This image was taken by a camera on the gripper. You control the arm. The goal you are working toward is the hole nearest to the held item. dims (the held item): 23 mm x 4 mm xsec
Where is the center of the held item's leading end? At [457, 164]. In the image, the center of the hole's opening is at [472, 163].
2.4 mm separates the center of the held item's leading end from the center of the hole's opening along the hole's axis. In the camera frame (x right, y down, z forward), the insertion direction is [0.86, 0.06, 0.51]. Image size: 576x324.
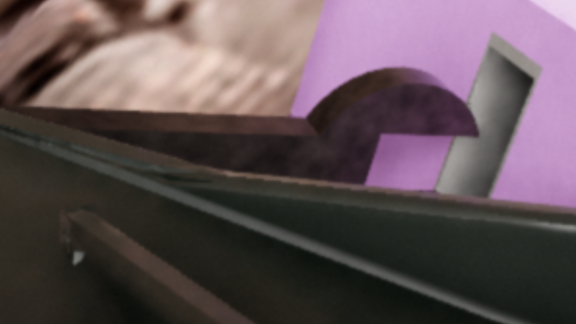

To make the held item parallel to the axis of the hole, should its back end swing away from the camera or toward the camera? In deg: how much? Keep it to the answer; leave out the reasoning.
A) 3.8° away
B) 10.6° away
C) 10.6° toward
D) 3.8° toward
D

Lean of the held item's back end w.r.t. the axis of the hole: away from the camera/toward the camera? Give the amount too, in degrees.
away, 3.8°

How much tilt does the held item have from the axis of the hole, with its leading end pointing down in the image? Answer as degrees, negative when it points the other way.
0.8

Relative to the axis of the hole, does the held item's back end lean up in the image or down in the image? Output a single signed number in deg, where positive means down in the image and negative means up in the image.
-0.8

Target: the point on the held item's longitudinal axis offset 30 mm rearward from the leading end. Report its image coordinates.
[225, 160]

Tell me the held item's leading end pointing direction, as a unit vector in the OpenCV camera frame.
[0.89, 0.06, 0.45]

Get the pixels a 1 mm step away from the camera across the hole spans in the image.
5.4

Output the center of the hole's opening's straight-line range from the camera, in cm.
12.1 cm

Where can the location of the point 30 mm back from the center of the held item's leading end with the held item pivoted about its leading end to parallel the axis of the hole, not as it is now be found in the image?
[233, 164]

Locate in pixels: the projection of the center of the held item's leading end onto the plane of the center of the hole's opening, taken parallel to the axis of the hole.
[472, 164]
